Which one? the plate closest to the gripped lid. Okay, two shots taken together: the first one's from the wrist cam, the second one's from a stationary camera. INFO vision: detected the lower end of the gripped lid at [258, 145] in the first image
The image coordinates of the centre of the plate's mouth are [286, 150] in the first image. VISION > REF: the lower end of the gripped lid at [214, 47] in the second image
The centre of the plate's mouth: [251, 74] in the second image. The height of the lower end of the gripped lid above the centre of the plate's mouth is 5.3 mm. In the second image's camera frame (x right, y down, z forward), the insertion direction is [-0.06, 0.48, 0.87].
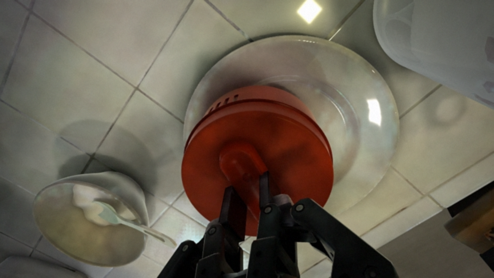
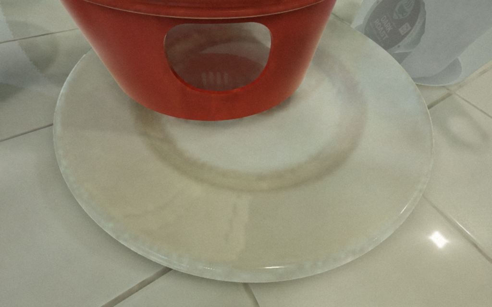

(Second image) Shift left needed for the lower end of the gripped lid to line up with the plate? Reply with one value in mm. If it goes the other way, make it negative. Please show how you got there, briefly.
Leading end at [214, 47], plate at [251, 74]
Gap along the axis ≈ 5.3 mm
Pushed straight in, it lands at [215, 55]
Its miss has a component of 36.6 px left
Scale that way ≈ 1.57 px/mm
Offset = 36.6 / 1.57 = 23.3 mm
=> -23.3
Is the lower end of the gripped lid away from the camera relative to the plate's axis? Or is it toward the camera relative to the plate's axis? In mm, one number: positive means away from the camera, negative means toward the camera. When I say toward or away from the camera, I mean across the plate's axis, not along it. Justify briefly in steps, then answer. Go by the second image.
The second image: leading end at [214, 47], plate at [251, 74]
The first image: leading end at [258, 145], plate at [286, 150]
Let g be the gap along the axis, d the offset away from the second image's camera, and s the offset to the right in the second image
s ≈ -23.3 mm
In the second image it looks 13.1 mm out along the axis: 0.8 g + 0.59 d + 0.07 s = 13.1
In the first image it looks -8.6 mm out along the axis: 0.5 g - 0.85 d - 0.16 s = -8.6
Solving: g = 5.4 mm, d = 17.7 mm
=> +17.7
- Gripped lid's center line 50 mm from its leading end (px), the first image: [256, 174]
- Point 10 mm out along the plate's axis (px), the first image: [287, 155]
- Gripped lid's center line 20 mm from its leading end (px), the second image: [210, 9]
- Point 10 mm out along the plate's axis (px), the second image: [253, 59]
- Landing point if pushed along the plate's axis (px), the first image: [258, 142]
